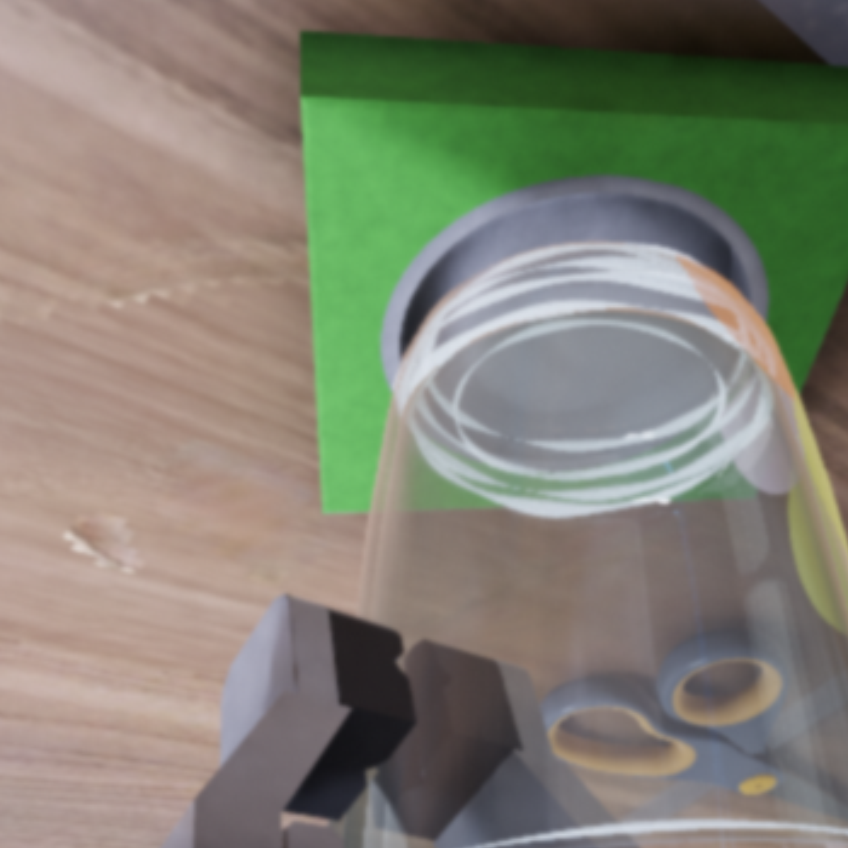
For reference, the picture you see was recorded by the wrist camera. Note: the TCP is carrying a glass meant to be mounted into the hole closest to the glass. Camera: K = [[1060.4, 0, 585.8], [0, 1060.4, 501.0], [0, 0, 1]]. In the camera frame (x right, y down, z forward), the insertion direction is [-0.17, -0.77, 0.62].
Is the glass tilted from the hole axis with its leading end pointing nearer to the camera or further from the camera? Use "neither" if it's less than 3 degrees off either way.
nearer
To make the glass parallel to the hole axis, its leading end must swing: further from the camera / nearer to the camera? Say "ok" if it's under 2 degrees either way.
further
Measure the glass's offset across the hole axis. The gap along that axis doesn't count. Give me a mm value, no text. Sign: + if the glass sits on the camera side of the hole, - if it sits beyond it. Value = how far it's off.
10
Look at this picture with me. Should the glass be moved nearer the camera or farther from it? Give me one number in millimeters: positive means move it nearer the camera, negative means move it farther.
-10 mm
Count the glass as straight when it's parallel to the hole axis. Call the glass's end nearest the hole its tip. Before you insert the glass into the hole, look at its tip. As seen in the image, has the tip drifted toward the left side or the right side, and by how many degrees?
The right side, 8 degrees
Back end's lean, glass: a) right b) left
b
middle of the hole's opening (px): (578, 343)
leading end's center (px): (587, 351)
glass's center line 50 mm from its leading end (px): (608, 621)
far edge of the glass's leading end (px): (611, 439)
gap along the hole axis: 13 mm
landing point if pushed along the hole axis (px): (574, 301)
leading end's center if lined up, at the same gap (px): (591, 392)
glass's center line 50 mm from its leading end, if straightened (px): (648, 591)
